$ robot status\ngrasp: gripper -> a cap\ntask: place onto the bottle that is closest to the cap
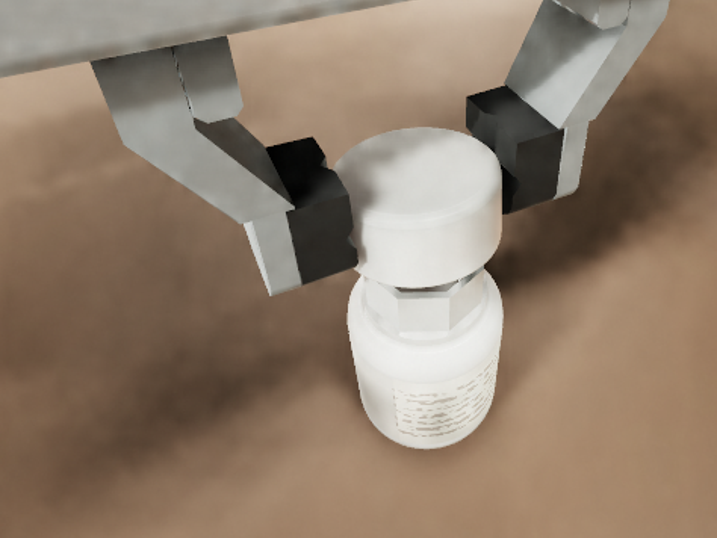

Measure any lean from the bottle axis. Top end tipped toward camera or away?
away
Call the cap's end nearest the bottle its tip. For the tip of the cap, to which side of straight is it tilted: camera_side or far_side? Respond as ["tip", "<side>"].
["tip", "camera_side"]
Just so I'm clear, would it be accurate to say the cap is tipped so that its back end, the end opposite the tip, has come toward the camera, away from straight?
No
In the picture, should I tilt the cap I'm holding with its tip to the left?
Yes
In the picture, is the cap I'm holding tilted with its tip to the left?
No
